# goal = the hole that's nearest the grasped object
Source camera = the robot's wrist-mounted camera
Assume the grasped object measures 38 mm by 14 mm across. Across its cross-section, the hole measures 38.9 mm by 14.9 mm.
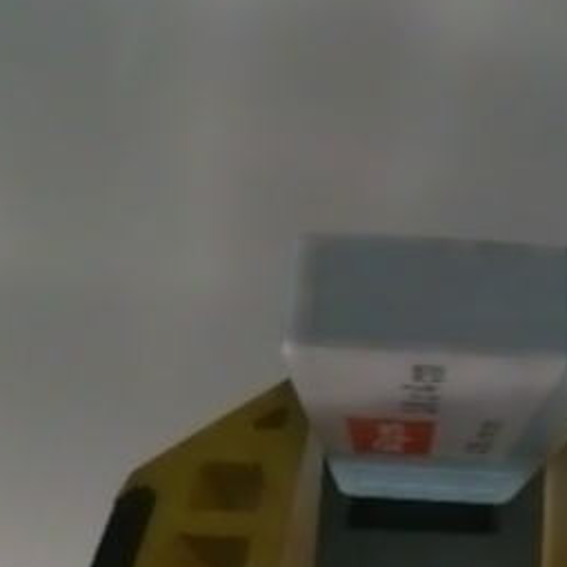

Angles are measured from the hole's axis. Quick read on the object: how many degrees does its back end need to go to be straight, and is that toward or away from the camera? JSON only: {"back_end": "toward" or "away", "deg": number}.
{"back_end": "away", "deg": 14}

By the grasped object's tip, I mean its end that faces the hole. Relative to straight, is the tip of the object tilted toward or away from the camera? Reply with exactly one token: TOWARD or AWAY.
AWAY
